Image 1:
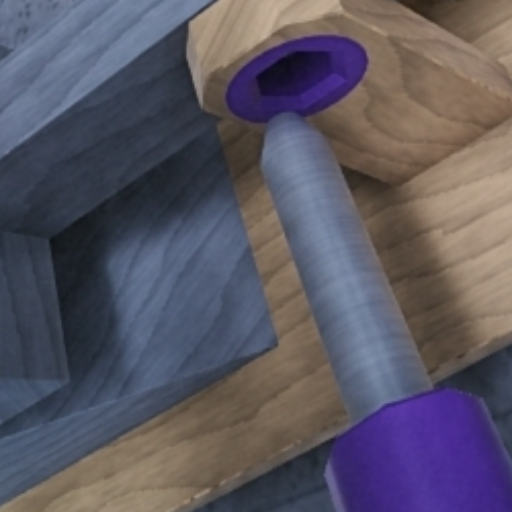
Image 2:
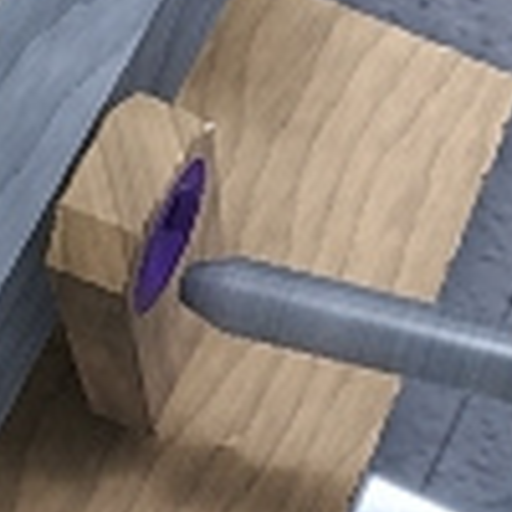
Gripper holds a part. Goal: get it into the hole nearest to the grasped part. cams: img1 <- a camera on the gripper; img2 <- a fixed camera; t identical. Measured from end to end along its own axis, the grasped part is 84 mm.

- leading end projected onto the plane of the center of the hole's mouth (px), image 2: (152, 270)
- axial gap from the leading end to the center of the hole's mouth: 3 mm
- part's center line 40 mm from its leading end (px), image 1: (418, 472)
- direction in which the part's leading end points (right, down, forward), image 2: [-0.97, -0.24, 0.00]
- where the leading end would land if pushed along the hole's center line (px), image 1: (274, 98)
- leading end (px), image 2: (184, 282)
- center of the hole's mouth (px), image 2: (168, 235)
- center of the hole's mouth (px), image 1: (298, 79)
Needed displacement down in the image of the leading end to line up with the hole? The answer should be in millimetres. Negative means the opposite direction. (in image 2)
-4
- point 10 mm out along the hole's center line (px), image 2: (261, 273)
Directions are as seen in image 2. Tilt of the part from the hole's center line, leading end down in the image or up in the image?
down
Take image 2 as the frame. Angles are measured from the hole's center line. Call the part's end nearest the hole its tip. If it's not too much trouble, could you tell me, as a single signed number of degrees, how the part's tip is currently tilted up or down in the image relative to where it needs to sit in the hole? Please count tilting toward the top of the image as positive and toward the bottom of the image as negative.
-8°
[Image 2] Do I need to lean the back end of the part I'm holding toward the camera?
No.
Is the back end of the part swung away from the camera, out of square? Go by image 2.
No
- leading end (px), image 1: (282, 122)
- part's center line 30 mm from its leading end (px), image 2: (474, 354)
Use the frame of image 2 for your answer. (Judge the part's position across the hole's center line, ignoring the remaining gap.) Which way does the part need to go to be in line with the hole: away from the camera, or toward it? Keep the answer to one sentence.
It needs to go away from the camera.
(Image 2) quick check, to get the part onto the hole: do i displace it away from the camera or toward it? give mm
away from the camera, 1 mm
